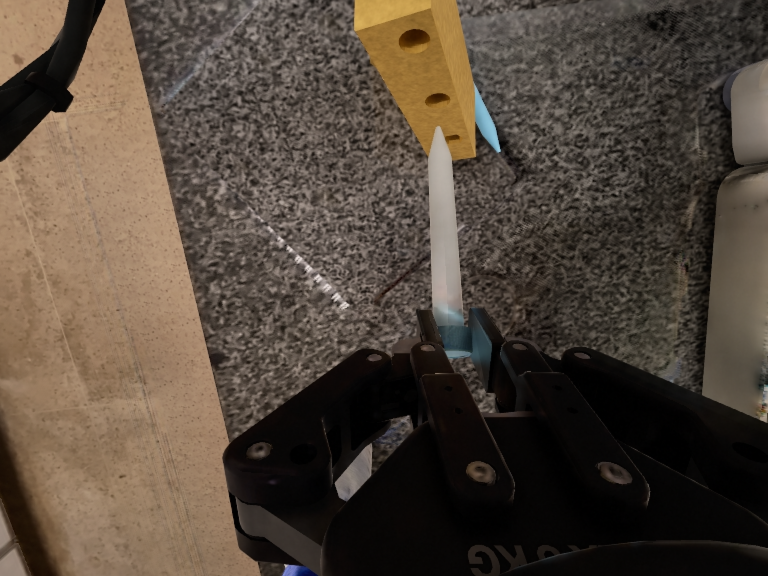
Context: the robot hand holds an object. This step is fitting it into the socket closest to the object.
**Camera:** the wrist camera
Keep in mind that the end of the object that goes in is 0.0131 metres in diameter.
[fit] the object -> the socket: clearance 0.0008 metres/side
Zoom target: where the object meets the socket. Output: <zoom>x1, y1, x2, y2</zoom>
<zoom>330, 60, 500, 230</zoom>
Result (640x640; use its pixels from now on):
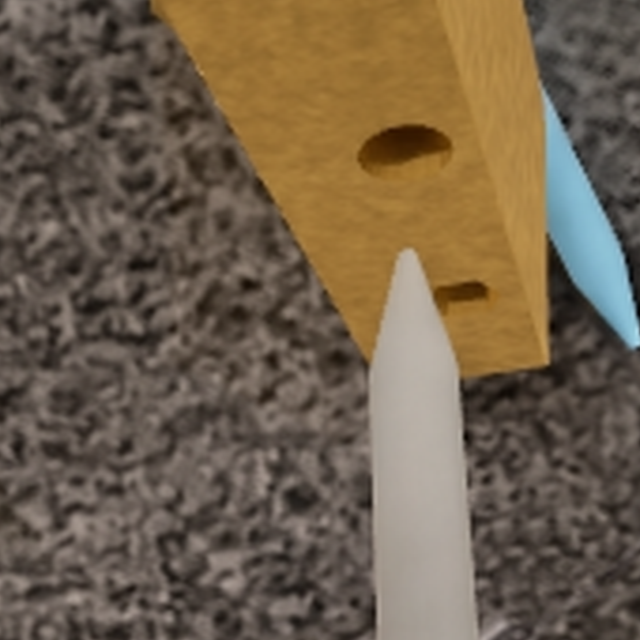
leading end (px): (407, 256)
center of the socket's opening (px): (405, 154)
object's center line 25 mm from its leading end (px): (414, 386)
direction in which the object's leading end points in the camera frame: [0.01, -0.94, 0.35]
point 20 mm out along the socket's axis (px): (405, 276)
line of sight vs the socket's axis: 58 degrees
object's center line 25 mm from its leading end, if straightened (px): (407, 411)
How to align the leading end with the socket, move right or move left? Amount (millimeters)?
left, 0.2 mm
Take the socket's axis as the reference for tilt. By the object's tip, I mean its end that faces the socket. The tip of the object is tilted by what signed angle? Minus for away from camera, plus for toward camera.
-15°
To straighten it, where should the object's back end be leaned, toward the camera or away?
It should be leaned away from the camera.
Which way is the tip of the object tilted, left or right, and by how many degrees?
Left, 2 degrees
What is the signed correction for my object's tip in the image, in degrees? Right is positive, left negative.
2°
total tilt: 15 degrees
